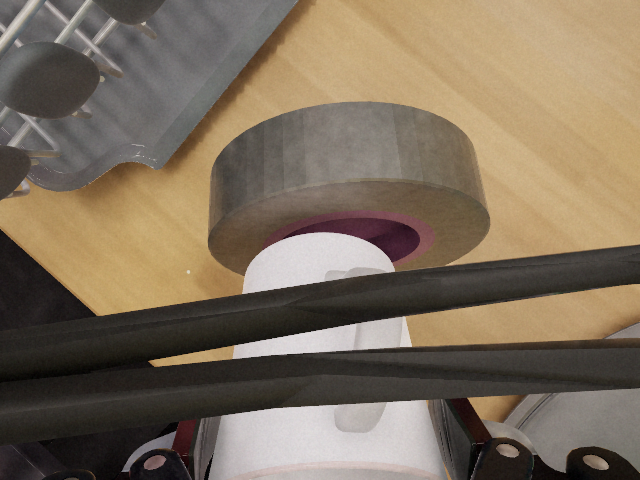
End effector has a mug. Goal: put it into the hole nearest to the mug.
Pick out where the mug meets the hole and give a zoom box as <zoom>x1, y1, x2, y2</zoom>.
<zoom>100, 110, 470, 480</zoom>
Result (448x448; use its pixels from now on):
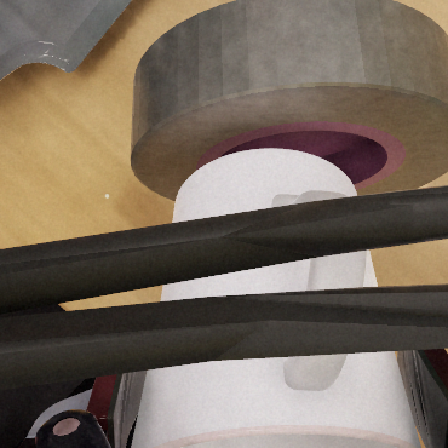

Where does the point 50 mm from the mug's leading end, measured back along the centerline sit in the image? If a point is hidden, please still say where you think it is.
(273, 348)

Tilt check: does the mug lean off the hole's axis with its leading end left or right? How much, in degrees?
0°

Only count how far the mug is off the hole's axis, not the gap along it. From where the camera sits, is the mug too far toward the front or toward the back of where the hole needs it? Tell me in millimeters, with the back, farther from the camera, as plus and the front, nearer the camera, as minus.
-11.4 mm

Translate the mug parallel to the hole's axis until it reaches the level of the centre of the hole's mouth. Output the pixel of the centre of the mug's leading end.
(263, 158)

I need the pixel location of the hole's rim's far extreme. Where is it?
(299, 195)

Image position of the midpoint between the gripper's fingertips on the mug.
(270, 338)

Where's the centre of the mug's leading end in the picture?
(266, 210)

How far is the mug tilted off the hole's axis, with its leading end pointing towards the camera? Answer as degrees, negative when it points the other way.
-20

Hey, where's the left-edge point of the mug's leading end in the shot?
(176, 216)

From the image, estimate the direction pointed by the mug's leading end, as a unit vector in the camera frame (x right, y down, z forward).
[-0.04, -0.73, 0.68]

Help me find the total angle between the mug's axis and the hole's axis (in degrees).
20°
